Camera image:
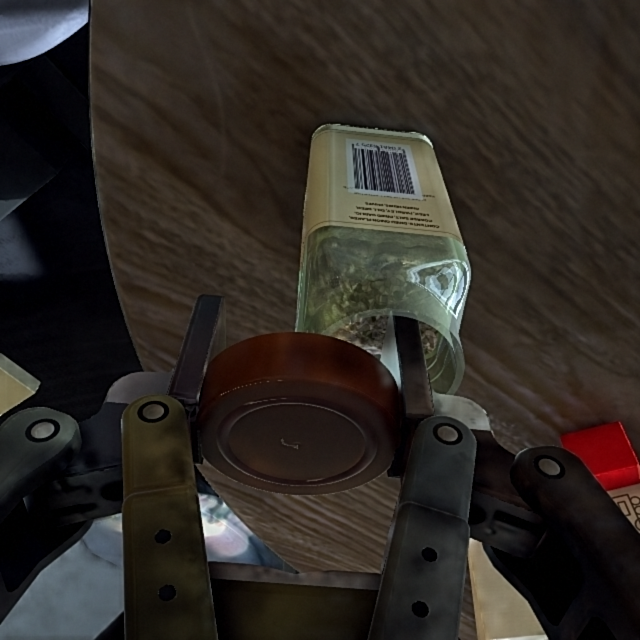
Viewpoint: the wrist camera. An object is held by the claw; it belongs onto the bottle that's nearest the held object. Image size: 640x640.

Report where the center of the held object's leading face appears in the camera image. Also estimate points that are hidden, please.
[299, 399]

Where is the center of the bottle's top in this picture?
[383, 372]

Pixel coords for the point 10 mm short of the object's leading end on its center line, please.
[297, 436]

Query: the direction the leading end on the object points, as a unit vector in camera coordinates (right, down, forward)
[0.03, -0.72, 0.70]

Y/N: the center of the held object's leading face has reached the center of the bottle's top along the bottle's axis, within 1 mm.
no

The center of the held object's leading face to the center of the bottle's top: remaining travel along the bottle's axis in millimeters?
10.5 mm

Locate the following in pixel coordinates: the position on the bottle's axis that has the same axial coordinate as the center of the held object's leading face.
[387, 403]

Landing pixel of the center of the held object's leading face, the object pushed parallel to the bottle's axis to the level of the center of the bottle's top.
[301, 367]

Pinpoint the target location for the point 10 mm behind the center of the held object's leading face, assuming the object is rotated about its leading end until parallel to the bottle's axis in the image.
[298, 432]

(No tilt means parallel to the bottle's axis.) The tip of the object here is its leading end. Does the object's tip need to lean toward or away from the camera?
It needs to lean away from the camera.

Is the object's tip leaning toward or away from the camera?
It's leaning toward the camera.

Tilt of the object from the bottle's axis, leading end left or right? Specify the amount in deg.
right, 1°

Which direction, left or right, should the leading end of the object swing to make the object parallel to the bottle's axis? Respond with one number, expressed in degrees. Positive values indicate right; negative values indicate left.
-1

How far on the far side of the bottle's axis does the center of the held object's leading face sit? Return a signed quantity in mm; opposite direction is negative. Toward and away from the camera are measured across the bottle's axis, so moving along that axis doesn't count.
-1.9

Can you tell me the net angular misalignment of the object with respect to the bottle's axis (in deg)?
8°
